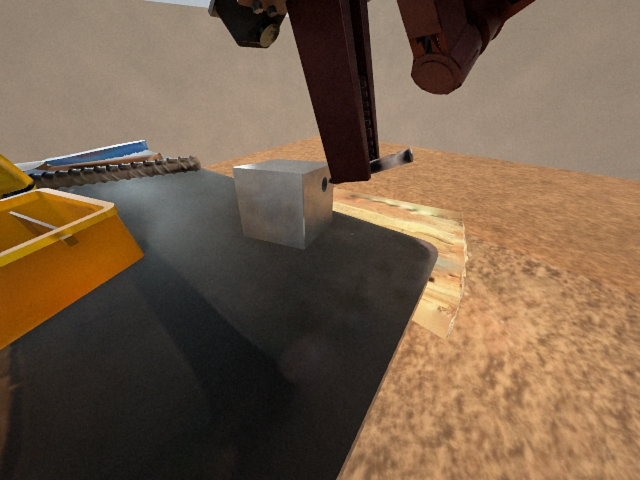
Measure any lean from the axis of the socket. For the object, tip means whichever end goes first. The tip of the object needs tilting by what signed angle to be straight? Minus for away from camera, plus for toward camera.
+18°
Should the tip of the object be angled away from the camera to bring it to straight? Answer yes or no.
no
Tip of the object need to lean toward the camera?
Yes
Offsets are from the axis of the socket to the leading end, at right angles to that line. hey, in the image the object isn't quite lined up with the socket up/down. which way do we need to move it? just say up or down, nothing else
down
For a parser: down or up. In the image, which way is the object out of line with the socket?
up
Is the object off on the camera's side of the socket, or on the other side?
the camera's side
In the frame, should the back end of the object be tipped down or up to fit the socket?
down
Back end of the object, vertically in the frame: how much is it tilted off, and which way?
18°, up
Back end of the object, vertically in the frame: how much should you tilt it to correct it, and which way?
18°, down
